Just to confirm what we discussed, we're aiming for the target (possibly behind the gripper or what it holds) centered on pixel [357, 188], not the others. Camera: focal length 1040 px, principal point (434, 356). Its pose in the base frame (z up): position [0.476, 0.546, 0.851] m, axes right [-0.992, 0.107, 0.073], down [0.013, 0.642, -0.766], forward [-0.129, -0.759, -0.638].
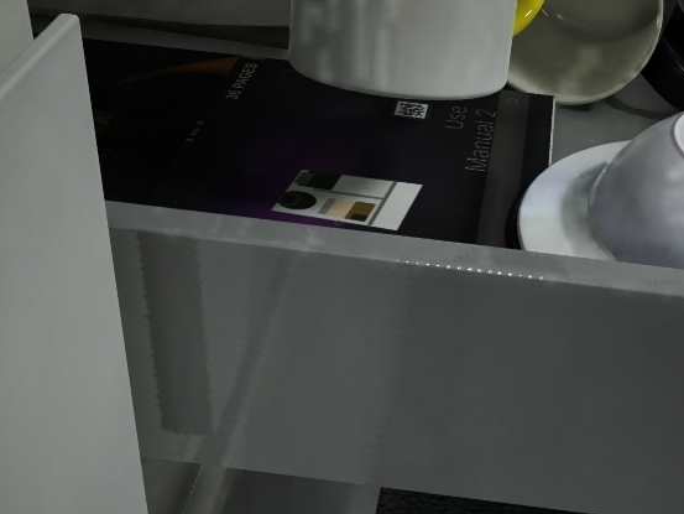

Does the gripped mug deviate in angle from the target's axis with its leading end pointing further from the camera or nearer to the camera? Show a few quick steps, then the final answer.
Leading end at (397, 72)
20 mm back along its center line: (403, 16)
If it were straight, that would be at (400, 19)
The difference has a component of 4.6 px further from the camera
At about 1.1 px/mm, that's 4.6 / 1.1 = 4.2 mm
Its tail end leans asin(4.2 / 20) = 12° that way, so its leading end points nearer to the camera
Final answer: Nearer
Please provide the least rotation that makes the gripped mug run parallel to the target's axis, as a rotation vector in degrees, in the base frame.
[-12, 3, 0]
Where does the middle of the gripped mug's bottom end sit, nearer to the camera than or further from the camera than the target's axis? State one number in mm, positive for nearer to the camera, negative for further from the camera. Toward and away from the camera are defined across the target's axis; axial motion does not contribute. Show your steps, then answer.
Leading end at (397, 72), target at (357, 188)
Gap along the axis ≈ 49.0 mm
Pushed straight on, it lands at (391, 188)
Its miss has a component of 1.1 px further from the camera
Scale that way ≈ 1.31 px/mm
Offset = 1.1 / 1.31 = 0.8 mm
Final answer: -0.8
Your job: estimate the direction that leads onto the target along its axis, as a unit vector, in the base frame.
[0.00, 0.00, -1.00]
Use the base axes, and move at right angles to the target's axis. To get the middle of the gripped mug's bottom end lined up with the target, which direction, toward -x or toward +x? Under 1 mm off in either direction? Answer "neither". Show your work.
Move to the right ≈ -13.6 mm, along [-1.00, 0.08, 0.00]
Move further from the camera ≈ -0.8 mm, along [-0.08, -1.00, 0.00]
x: -13.6 × -1.0 + -0.8 × -0.08 = 13.7 mm
Final answer: +x
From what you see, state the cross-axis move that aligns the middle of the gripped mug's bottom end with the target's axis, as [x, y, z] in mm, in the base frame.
[13.6, -0.3, 0.0]
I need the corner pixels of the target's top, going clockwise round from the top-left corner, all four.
(238, 57), (556, 95), (537, 386), (66, 323)
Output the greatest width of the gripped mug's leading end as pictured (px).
218 px
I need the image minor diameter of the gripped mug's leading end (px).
49 px
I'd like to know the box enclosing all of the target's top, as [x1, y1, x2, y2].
[66, 57, 556, 386]
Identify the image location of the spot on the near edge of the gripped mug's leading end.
(399, 99)
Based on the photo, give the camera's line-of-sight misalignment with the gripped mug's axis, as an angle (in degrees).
78 deg
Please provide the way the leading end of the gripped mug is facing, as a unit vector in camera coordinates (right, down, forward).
[-0.11, 0.88, 0.46]
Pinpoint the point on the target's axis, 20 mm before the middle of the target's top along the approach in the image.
(358, 142)
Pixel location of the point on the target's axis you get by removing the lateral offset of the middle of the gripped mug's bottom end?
(360, 71)
